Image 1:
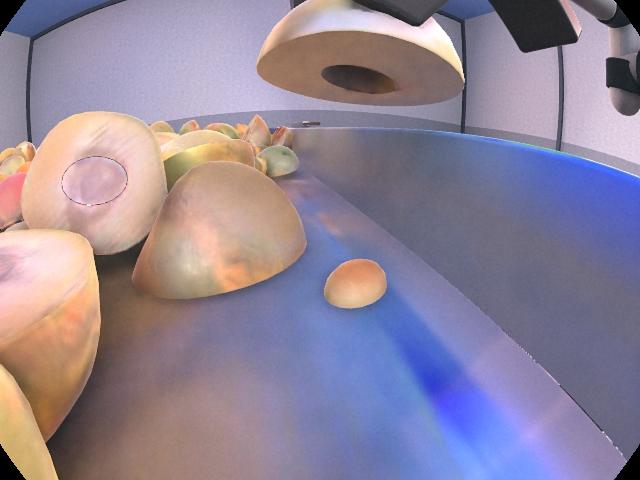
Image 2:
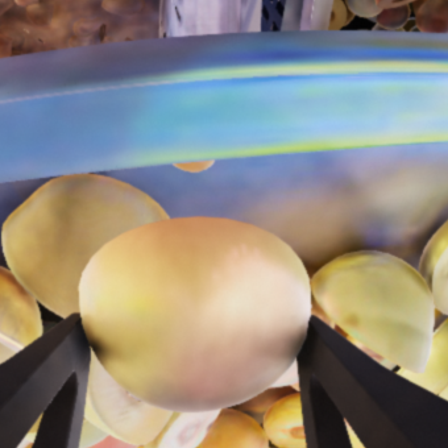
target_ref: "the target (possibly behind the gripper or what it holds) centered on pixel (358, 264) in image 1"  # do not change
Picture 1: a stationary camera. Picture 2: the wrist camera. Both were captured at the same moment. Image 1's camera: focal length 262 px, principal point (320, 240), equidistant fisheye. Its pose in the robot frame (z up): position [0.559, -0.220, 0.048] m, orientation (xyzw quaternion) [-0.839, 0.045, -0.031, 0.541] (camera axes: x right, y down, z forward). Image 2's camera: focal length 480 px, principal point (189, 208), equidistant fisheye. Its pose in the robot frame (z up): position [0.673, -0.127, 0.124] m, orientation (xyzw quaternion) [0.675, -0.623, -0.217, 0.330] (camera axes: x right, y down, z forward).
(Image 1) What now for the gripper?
Swing the grasped object's tail end 3.0° left and 9.1° to the near side, pivoting on its leading end. Shift the grasped object 5 mm to the near side. Then slide it straight on.
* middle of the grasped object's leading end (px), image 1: (359, 80)
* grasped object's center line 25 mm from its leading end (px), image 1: (363, 9)
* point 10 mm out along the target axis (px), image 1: (360, 233)
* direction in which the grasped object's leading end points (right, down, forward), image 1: [-0.08, 0.96, 0.27]
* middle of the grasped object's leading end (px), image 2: (196, 303)
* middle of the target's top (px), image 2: (191, 158)
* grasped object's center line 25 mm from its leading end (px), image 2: (196, 395)
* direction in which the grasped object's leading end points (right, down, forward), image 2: [0.01, -0.64, 0.77]
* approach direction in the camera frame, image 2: [-0.12, -0.72, 0.69]
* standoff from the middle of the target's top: 53 mm
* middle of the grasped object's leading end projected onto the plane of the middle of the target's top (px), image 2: (174, 159)
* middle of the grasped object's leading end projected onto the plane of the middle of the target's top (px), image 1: (353, 256)
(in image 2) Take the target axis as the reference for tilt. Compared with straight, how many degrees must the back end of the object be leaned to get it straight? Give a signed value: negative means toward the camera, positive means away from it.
+7.2°
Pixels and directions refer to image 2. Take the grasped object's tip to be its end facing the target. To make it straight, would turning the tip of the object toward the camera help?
Yes
